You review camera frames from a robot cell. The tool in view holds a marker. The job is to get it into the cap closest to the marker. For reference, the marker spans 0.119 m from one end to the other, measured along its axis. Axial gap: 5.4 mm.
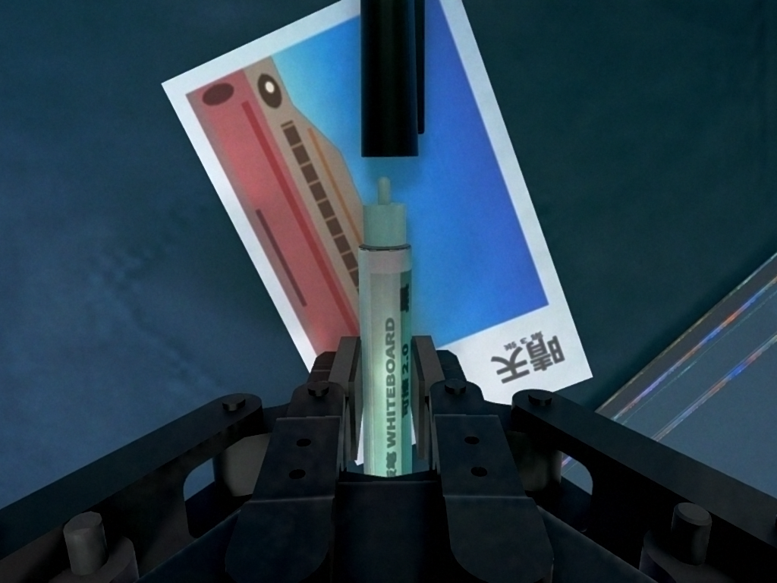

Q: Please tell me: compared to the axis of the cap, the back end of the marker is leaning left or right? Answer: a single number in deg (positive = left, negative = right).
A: 0

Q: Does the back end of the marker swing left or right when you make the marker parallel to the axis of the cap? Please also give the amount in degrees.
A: 0 degrees

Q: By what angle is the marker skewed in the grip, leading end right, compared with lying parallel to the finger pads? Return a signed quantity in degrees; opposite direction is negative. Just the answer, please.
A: 0

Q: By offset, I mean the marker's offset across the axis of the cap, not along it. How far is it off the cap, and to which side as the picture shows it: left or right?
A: 2 mm to the left
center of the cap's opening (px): [389, 156]
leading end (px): [383, 176]
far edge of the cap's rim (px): [389, 157]
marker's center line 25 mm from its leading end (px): [385, 262]
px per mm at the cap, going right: 3.5
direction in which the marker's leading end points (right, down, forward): [-0.01, -0.97, -0.25]
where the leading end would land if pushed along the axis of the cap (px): [383, 157]
